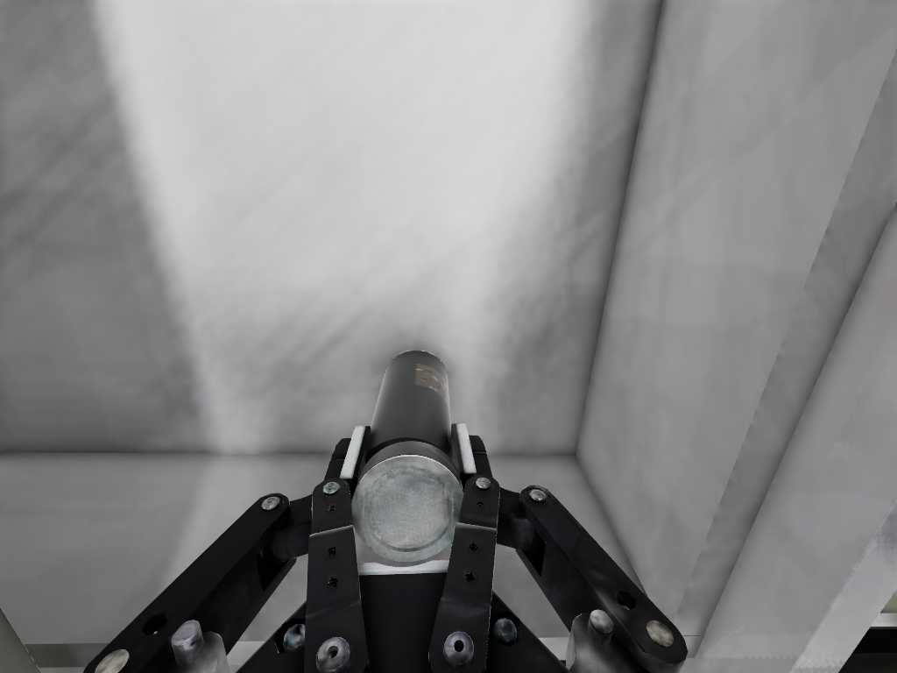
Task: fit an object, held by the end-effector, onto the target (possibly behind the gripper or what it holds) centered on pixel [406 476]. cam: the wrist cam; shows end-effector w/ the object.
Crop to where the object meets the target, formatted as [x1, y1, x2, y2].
[300, 330, 510, 540]
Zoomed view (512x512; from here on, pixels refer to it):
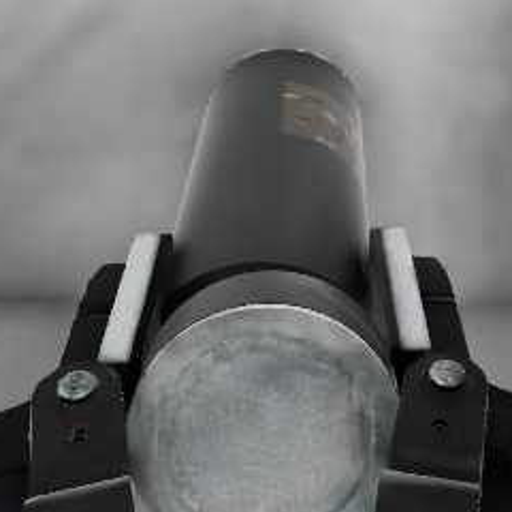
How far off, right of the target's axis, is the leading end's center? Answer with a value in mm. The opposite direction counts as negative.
1.9
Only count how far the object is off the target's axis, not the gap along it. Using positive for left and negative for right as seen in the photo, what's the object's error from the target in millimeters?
-1.9 mm
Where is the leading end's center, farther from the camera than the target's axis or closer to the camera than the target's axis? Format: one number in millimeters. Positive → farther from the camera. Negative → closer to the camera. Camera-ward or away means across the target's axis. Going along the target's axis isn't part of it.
-4.8
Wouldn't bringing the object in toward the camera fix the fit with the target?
No
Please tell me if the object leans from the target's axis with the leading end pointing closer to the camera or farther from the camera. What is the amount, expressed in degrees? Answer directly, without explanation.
farther, 15.1°
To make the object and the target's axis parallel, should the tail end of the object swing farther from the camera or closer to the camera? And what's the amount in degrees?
farther, 15.1°
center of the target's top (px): [260, 358]
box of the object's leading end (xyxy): [141, 271, 394, 510]
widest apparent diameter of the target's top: 231 px
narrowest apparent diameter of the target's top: 180 px
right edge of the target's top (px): [376, 366]
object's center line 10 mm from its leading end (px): [265, 427]
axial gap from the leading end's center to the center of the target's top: 12.7 mm
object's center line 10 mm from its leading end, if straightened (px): [264, 442]
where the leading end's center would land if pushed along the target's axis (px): [273, 337]
